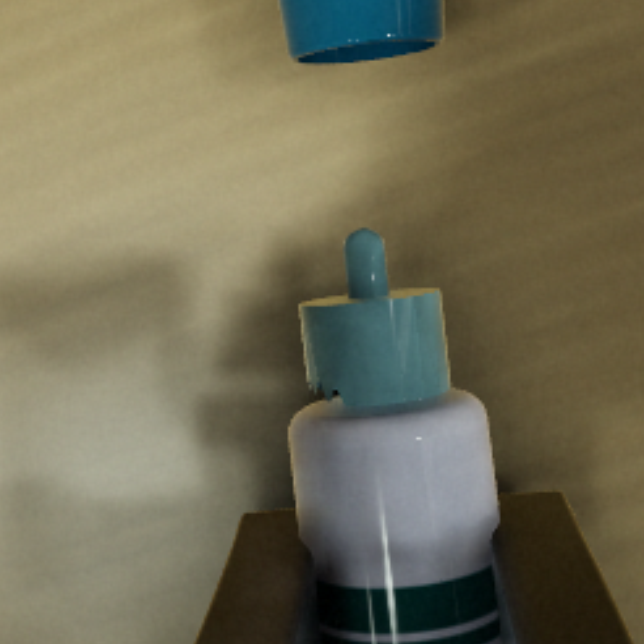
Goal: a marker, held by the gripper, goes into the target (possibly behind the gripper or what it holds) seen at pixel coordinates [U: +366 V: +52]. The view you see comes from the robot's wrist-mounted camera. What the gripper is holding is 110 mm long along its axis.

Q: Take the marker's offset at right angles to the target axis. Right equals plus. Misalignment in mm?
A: -2.0 mm
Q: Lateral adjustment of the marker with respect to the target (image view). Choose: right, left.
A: Right
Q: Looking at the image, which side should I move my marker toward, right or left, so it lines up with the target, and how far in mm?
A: Right, 2.0 mm
